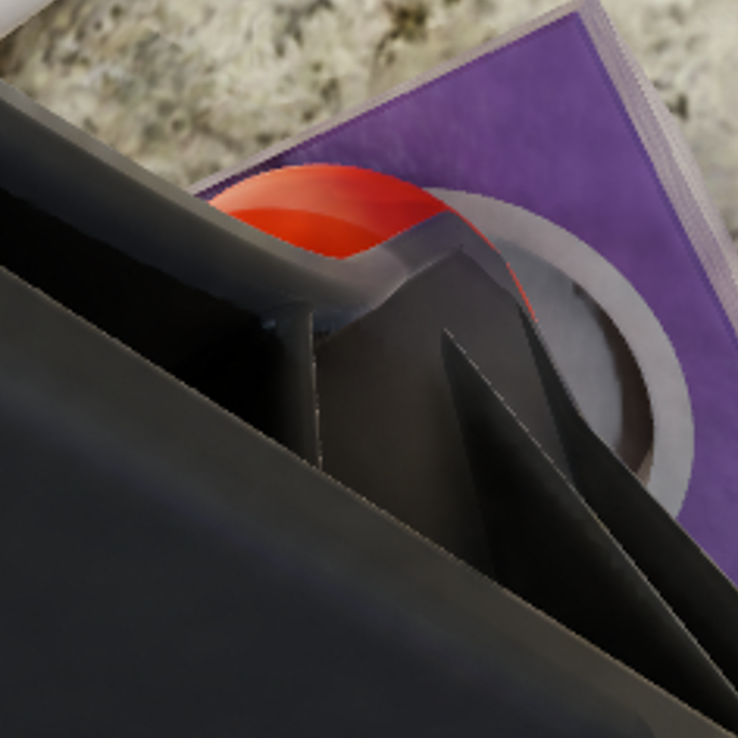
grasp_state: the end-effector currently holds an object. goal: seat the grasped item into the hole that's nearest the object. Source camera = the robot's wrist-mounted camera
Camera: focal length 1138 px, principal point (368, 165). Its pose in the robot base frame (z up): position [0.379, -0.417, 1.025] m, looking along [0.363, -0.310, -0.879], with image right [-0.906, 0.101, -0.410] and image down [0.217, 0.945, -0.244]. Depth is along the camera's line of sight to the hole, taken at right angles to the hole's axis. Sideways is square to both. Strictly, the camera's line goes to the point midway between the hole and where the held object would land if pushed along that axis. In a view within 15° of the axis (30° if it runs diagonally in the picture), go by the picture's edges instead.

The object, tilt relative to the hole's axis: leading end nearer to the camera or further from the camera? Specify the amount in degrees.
4° further

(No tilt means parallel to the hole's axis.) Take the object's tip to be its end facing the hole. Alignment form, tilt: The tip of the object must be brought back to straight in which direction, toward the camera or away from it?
The tip must be brought back 4° toward the camera.

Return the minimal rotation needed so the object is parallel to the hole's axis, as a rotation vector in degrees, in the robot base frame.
[-3, 3, -2]

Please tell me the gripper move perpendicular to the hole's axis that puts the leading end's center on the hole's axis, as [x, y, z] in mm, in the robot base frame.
[-10.2, 10.6, -6.5]

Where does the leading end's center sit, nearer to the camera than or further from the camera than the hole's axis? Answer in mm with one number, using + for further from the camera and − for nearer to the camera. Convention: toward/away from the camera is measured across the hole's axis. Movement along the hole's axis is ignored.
-2

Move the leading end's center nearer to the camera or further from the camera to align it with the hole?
further

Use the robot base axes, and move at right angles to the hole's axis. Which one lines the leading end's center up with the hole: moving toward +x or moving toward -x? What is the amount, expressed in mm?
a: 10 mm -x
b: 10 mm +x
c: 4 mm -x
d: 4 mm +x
a
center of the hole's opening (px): (441, 419)
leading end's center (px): (337, 365)
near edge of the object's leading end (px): (435, 194)
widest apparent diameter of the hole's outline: 419 px
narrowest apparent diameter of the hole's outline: 353 px
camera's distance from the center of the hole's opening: 16.4 cm
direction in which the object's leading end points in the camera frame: [0.26, -0.23, 0.94]
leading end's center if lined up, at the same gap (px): (433, 436)
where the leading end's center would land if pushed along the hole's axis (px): (348, 350)
